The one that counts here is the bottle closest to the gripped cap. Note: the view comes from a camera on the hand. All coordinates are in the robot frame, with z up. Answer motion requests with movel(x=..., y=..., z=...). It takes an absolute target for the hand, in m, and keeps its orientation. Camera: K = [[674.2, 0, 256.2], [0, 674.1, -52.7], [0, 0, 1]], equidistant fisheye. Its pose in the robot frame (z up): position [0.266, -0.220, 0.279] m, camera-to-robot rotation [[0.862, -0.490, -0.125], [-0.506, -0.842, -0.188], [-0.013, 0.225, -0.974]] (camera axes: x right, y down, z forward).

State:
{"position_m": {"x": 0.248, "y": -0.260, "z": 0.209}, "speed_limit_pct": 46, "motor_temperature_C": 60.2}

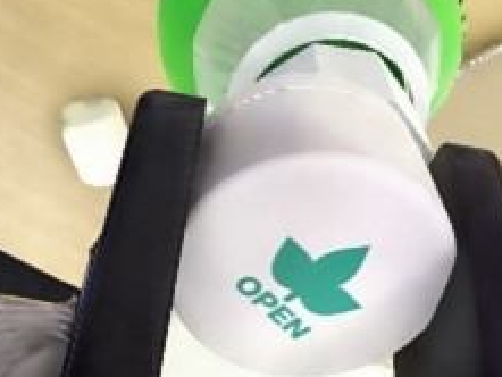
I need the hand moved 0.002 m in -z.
movel(x=0.248, y=-0.260, z=0.207)

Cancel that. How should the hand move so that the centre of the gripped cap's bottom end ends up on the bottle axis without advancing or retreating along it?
movel(x=0.252, y=-0.264, z=0.209)
